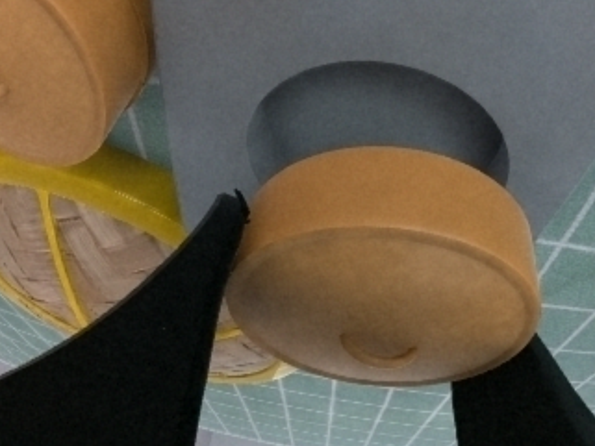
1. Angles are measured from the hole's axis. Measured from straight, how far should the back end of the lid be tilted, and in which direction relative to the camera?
4°, away from the camera
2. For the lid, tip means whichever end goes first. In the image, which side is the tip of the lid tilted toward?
Left
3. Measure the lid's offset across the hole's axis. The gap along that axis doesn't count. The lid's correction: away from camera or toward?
Toward the camera.
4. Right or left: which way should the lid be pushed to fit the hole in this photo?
It should be pushed to the left.
